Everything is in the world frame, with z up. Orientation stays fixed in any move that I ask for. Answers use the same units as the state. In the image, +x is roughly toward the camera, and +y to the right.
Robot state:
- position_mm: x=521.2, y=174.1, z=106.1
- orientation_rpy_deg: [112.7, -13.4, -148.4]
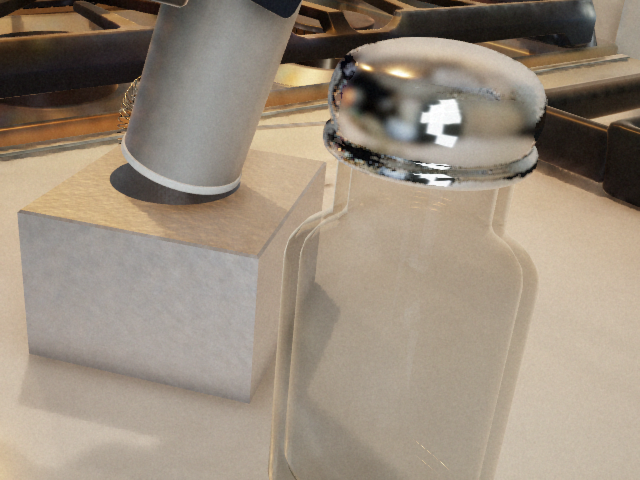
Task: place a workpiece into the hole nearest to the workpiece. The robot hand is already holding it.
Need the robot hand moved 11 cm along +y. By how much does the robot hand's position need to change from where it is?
x=0.0, y=110.0, z=0.0
